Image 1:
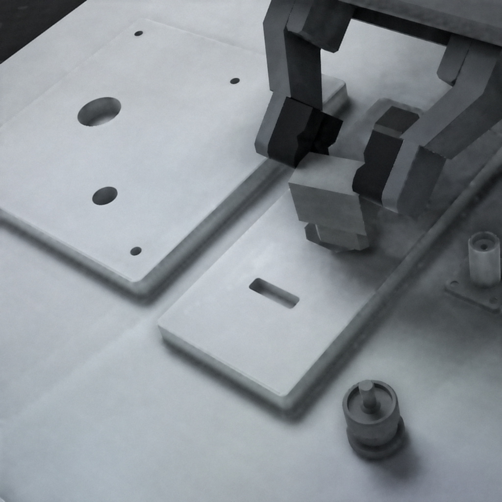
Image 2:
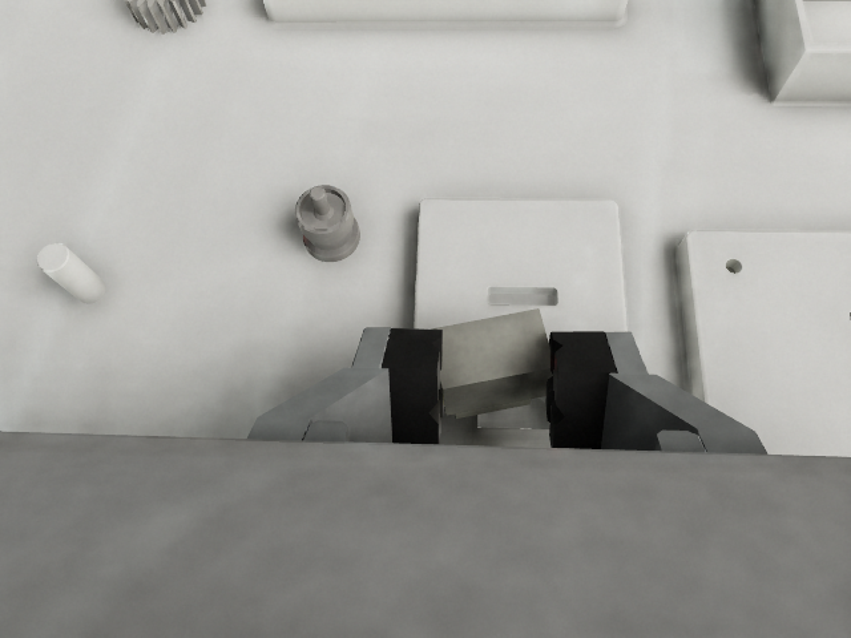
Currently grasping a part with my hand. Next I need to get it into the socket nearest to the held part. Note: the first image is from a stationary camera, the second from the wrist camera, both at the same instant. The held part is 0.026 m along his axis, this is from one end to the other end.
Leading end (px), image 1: (345, 235)
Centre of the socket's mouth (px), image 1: (331, 234)
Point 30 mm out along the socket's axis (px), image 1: (315, 160)
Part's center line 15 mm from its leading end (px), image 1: (337, 201)
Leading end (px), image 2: (489, 394)
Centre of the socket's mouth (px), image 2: (520, 406)
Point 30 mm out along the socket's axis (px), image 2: (533, 363)
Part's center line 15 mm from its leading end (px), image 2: (490, 369)
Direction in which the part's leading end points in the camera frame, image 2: [0.06, 0.42, 0.90]
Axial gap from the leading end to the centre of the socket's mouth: 4.4 mm
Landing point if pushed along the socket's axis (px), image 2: (488, 399)
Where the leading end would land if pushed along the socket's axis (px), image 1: (347, 245)
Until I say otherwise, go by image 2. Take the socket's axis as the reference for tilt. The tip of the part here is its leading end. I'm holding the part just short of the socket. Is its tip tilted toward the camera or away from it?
Toward the camera.
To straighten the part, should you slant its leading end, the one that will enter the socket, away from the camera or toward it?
away
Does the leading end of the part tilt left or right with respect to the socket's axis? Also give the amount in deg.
2.0 degrees right
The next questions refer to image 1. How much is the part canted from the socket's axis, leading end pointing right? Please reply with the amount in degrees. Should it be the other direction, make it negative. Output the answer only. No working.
+1.3
